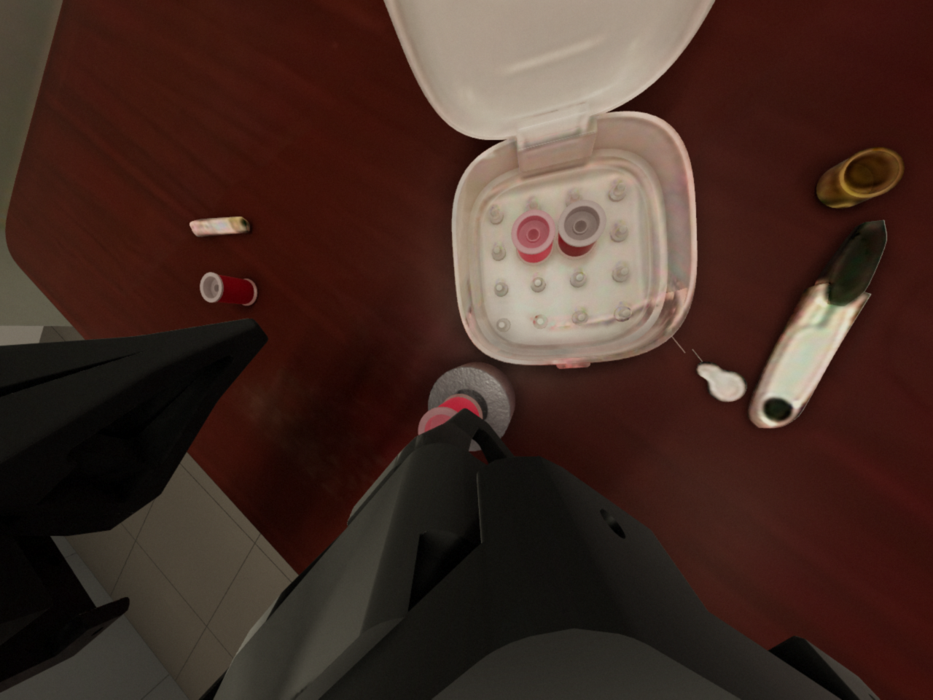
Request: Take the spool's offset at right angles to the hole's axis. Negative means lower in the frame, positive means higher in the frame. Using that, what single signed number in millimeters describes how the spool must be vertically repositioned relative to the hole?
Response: -3 mm

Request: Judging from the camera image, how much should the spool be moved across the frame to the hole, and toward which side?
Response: 3 mm toward the left
